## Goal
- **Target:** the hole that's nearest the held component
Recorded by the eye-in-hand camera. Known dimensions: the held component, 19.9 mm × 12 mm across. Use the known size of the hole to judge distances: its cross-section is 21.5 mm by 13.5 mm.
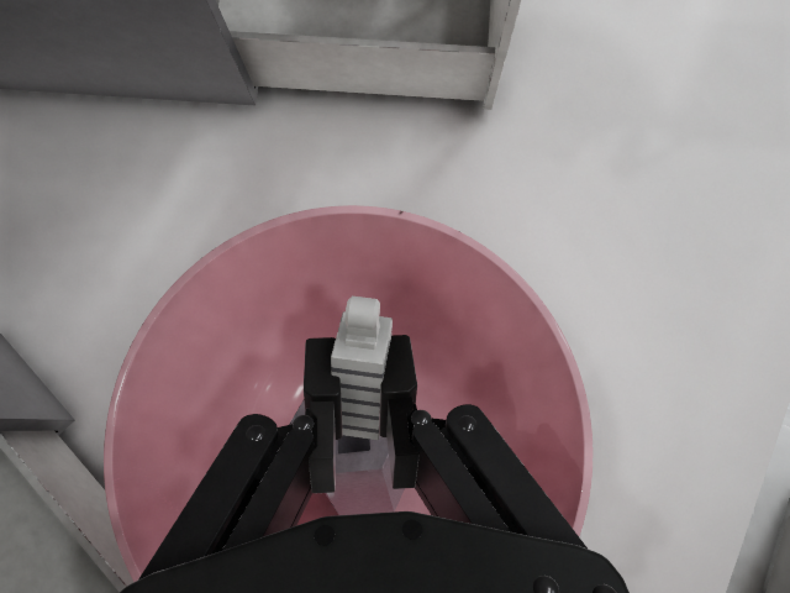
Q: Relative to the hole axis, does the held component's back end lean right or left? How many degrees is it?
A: Right, 10°

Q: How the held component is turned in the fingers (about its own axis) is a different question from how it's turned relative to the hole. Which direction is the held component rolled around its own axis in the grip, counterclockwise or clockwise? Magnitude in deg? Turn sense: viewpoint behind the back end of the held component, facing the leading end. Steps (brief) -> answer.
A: Across its leading end, its midline runs from (339, 401) to (384, 407)
Square in the fingers, that would run from (339, 405) to (384, 403)
So it's rolled about 13° clockwise
Final answer: Clockwise, 13°

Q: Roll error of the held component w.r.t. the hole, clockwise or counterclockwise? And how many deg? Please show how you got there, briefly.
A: Across its leading end, its midline runs from (339, 401) to (384, 407)
Matched to the hole, that would run from (339, 405) to (384, 403)
So it's rolled about 12° clockwise
Final answer: Clockwise, 12°

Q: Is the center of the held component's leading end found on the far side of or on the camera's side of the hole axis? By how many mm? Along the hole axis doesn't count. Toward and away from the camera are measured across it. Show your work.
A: Leading end at (362, 404), hole at (347, 420)
Gap along the axis ≈ 36.2 mm
Pushed straight in, it lands at (376, 453)
Its miss has a component of 40.5 px towards the camera
Scale that way ≈ 2.98 px/mm
Offset = 40.5 / 2.98 = 13.6 mm
Final answer: Camera's side, 13.6 mm

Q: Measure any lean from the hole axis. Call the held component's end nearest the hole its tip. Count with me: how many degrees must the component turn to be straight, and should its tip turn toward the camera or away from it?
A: 7 degrees, away from the camera.

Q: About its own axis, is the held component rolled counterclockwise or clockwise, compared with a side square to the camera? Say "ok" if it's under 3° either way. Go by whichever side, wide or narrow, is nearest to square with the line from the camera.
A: Clockwise

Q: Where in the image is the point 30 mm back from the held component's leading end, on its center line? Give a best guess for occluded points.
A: (362, 330)

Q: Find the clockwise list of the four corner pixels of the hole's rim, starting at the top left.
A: (326, 392), (366, 388), (370, 450), (327, 455)

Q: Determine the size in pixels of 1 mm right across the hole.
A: 3.1

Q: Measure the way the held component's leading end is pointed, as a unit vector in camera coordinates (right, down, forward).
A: [-0.04, 0.69, 0.73]

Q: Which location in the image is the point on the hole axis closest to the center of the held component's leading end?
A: (328, 368)
